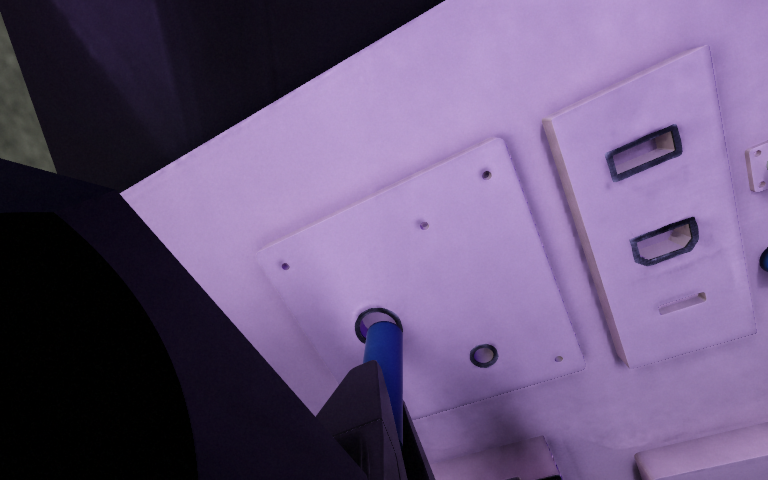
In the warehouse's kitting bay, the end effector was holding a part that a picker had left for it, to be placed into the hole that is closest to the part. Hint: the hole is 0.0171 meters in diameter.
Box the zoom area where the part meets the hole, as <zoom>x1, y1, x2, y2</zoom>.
<zoom>340, 260, 450, 370</zoom>
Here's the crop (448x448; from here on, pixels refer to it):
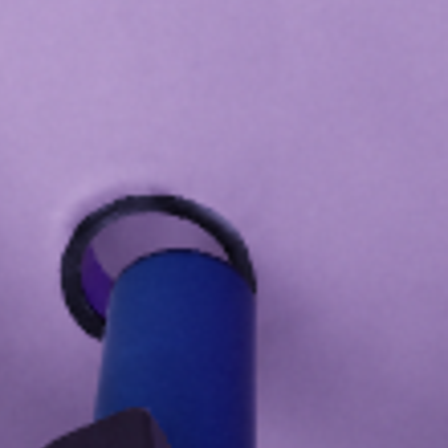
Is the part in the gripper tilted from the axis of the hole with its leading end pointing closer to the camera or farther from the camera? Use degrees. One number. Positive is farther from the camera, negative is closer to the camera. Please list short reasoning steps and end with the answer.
Leading end at (182, 302)
10 mm back along its center line: (177, 372)
If it were straight, that would be at (175, 363)
The difference has a component of 8.4 px farther from the camera
At about 8.08 px/mm, that's 8.4 / 8.08 = 1.0 mm
Its rear end leans asin(1.0 / 10) = 6° that way, so its leading end points closer to the camera
Answer: -6
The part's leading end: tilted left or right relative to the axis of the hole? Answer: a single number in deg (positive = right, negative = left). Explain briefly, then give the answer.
Leading end at (182, 302)
10 mm back along its center line: (177, 372)
If it were straight, that would be at (175, 363)
The difference has a component of 3.9 px right
At about 9.88 px/mm, that's 3.9 / 9.88 = 0.4 mm
Its rear end leans asin(0.4 / 10) = 2° that way, so its leading end points left
Answer: -2
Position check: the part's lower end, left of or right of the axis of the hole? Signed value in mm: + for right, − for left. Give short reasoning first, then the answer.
Leading end at (182, 302), hole at (156, 279)
Gap along the axis ≈ 3.5 mm
Pushed straight in, it lands at (185, 283)
Its miss has a component of 29.5 px right
Scale that way ≈ 9.03 px/mm
Offset = 29.5 / 9.03 = 3.3 mm
Answer: 3.3
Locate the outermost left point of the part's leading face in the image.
(110, 293)
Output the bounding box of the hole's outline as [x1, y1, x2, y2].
[80, 212, 232, 343]
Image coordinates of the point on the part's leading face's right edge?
(255, 311)
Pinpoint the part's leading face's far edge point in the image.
(174, 357)
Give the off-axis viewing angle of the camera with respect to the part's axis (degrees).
43 deg
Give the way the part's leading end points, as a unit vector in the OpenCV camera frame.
[0.05, -0.44, 0.90]
